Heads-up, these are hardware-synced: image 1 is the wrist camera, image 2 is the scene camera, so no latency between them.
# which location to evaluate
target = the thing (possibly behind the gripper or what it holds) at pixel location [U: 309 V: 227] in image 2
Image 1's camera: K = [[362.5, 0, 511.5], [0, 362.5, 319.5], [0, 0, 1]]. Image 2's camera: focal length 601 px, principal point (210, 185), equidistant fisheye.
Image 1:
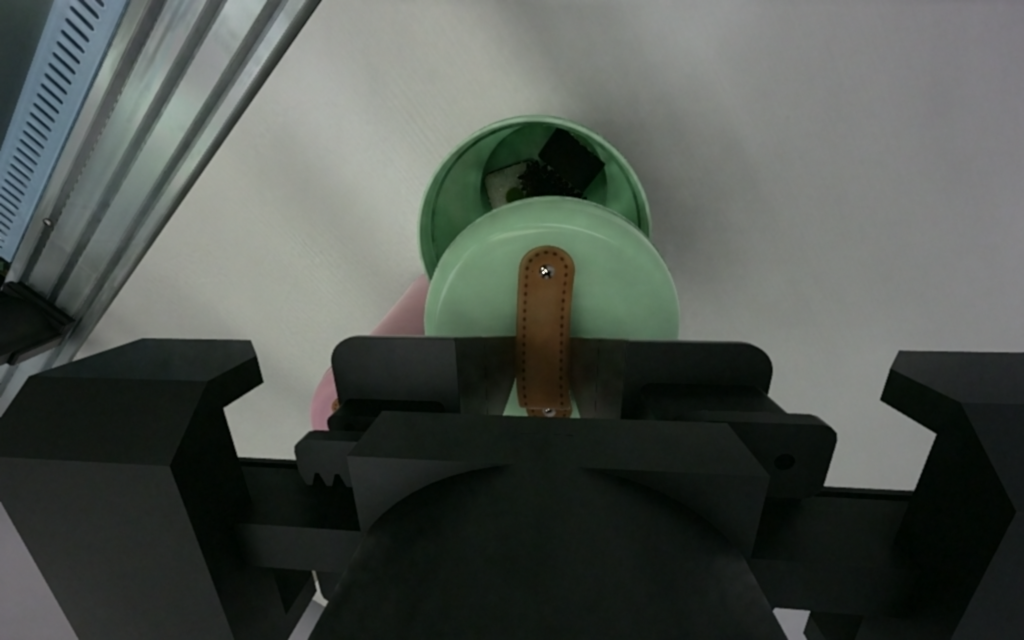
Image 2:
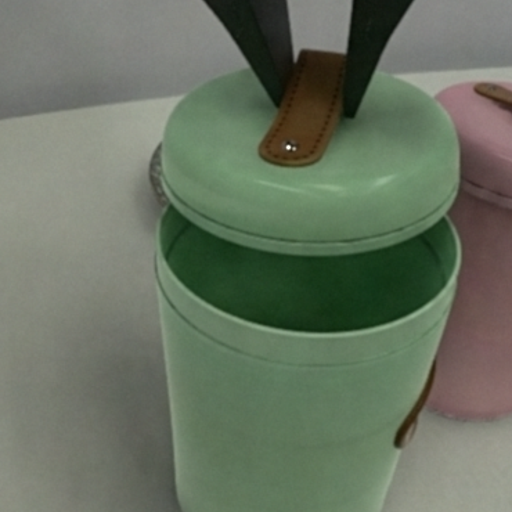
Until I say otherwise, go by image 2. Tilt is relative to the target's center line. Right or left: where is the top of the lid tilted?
left
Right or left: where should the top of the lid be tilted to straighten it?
right
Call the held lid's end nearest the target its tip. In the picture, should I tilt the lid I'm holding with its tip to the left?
Yes
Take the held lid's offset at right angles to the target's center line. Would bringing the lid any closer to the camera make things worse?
No
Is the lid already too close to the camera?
No
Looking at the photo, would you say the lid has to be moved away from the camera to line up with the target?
No
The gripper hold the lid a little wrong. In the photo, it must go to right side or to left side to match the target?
Right side
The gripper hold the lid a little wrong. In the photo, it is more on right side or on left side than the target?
Left side
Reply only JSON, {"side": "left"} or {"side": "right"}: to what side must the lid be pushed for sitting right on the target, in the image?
{"side": "right"}
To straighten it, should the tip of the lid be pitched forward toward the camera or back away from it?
The tip should be pitched forward toward the camera.
